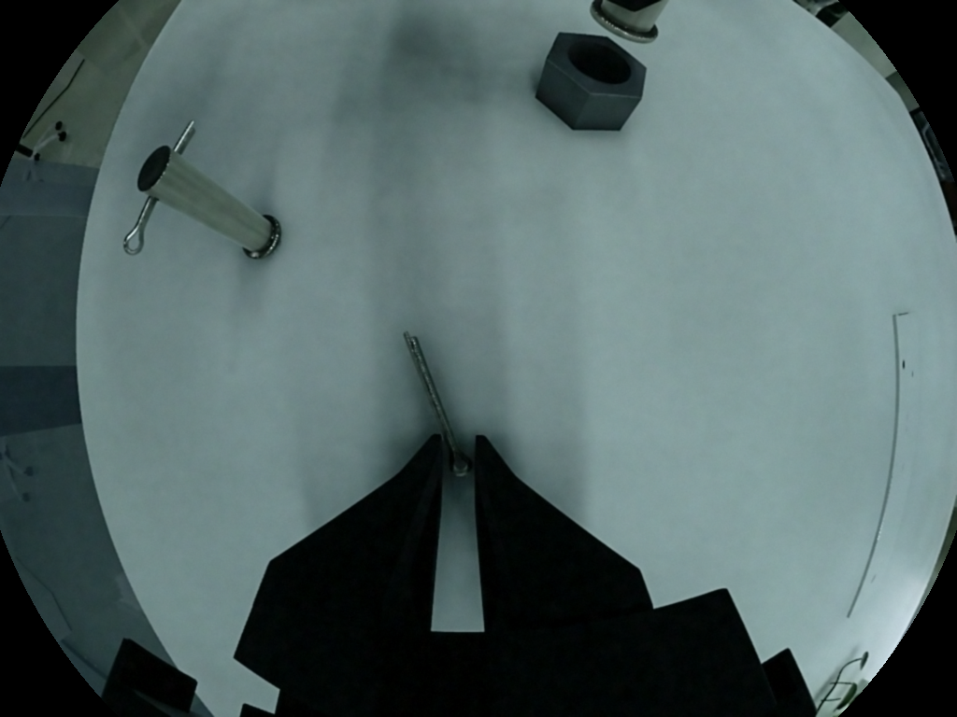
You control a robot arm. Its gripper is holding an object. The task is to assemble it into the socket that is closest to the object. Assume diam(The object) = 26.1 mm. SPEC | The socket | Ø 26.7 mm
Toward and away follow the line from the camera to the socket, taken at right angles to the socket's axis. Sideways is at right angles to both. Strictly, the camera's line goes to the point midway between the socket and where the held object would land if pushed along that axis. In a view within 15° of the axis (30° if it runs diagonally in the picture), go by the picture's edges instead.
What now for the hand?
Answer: Move the object 1.4 mm left and 4.8 mm to the near side. Then slide it straight in.
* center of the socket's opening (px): (600, 61)
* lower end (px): (623, 22)
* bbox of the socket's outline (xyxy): [567, 41, 630, 83]
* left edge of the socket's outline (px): (568, 48)
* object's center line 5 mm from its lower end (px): (628, 13)
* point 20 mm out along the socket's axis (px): (616, 26)
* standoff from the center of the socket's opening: 20.6 mm
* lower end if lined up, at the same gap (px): (617, 25)
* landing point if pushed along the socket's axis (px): (605, 57)
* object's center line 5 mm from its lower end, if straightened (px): (627, 13)
